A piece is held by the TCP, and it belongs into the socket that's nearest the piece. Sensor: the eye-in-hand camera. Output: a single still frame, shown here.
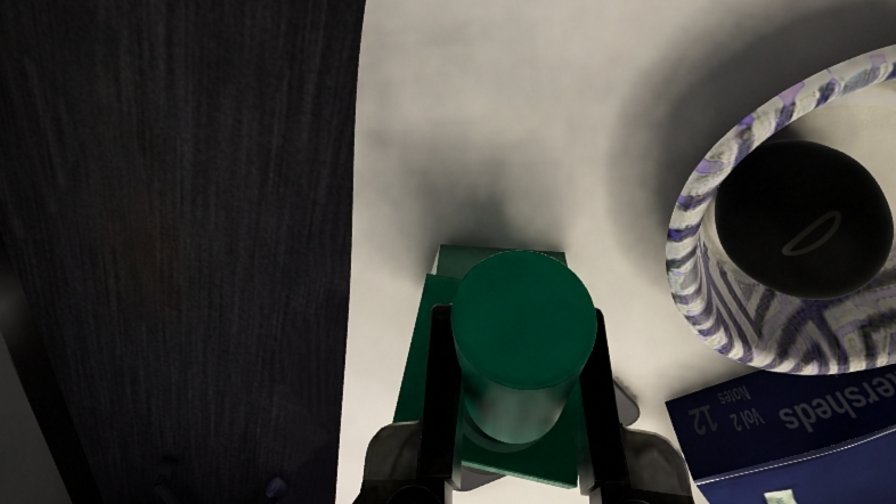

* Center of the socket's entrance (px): (502,390)
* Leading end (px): (512,388)
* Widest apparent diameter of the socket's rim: 100 px
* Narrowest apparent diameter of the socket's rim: 93 px
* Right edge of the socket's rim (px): (549,389)
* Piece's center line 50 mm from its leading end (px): (521,326)
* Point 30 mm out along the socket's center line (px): (502,371)
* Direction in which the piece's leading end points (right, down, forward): [0.08, 0.60, 0.80]
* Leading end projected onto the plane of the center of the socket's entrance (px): (510,405)

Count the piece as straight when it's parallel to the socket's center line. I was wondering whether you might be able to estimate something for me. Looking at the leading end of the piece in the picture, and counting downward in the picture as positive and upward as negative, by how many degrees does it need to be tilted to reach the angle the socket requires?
-4°

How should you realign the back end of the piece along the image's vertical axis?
Tilt it down

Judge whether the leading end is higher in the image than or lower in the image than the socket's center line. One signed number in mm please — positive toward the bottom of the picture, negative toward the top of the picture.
4.7

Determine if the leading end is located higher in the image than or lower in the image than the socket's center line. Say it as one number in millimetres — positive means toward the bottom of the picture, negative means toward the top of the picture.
4.7

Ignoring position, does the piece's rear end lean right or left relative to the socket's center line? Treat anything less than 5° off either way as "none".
none

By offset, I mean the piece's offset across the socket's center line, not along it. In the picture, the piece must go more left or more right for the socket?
More left

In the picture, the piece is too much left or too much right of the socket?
Too much right
